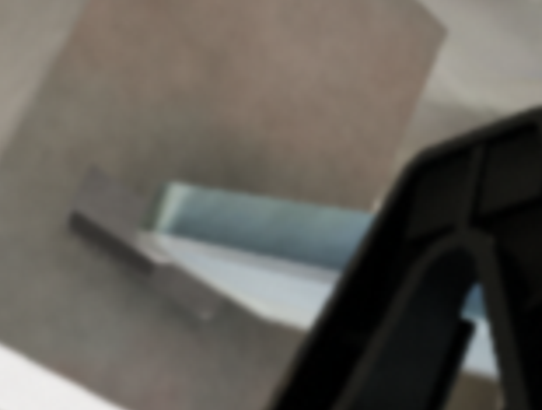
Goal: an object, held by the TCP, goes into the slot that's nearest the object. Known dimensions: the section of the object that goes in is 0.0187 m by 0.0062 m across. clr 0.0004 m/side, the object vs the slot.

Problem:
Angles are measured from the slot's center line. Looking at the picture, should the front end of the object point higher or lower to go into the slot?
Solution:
lower
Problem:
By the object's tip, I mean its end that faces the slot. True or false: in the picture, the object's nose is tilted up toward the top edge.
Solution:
True
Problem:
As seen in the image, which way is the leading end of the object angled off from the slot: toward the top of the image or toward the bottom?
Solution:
top
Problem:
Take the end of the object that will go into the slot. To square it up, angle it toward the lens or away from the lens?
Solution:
Toward the lens
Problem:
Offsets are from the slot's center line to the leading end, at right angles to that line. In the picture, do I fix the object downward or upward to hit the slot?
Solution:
Fix it upward in the picture.
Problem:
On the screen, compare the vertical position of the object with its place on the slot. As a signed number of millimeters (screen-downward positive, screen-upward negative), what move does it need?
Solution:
-0.9 mm
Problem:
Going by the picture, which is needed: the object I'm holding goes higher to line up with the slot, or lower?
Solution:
higher
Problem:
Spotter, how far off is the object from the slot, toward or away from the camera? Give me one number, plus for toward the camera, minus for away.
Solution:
-4.7 mm
